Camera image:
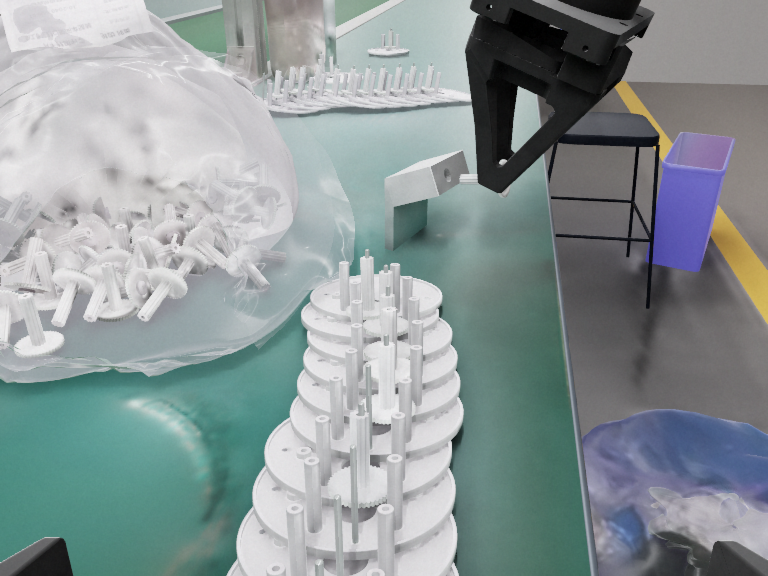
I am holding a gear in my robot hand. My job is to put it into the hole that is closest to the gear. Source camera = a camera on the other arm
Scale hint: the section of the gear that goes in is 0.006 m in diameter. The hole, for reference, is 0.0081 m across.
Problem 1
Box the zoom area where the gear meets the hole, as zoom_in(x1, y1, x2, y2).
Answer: zoom_in(390, 130, 490, 230)
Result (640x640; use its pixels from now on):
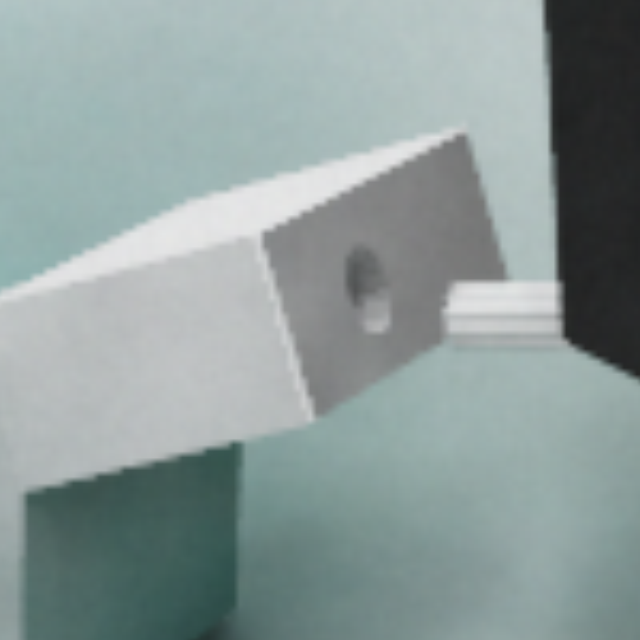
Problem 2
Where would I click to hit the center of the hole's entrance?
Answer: [368, 289]
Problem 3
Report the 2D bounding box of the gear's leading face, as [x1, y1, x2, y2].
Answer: [443, 283, 470, 350]
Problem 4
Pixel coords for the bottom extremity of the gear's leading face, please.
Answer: [458, 351]
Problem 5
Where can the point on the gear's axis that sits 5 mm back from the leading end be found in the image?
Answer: [509, 316]
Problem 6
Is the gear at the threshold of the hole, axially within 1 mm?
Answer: No
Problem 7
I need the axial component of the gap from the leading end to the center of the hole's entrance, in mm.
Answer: 7.2 mm
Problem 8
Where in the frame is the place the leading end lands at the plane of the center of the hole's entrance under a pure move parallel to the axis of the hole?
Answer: [386, 334]
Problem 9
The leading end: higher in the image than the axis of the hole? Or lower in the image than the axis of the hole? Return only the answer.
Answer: Lower
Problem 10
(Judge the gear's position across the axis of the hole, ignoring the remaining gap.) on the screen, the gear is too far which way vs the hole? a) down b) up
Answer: a
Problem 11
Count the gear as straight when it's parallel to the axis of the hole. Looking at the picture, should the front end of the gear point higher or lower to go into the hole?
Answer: lower
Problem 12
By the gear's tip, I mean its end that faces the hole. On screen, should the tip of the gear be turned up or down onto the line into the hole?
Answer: down
